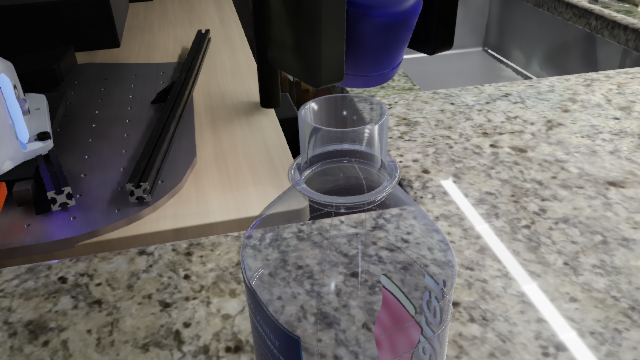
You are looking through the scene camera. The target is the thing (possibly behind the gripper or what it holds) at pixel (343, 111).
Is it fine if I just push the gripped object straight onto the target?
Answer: No. Tilt the gripped object's top 14.3 deg left and 17.9 deg farther from the camera, pivoting on its bottom. Then guide it straight on.
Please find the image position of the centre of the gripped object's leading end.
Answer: [343, 49]
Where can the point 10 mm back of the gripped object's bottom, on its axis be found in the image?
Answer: [352, 17]
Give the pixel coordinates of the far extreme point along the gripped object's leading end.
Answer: [347, 17]
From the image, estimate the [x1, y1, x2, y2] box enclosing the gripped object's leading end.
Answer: [285, 14, 399, 89]
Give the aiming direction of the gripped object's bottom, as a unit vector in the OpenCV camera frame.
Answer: [-0.21, 0.63, 0.74]
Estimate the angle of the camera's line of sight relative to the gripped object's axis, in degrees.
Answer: 55.4 deg
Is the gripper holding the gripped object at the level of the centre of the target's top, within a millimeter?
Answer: no
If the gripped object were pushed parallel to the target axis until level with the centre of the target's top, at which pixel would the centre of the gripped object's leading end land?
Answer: [343, 110]
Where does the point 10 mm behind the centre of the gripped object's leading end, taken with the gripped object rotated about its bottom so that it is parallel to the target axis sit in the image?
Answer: [342, 11]
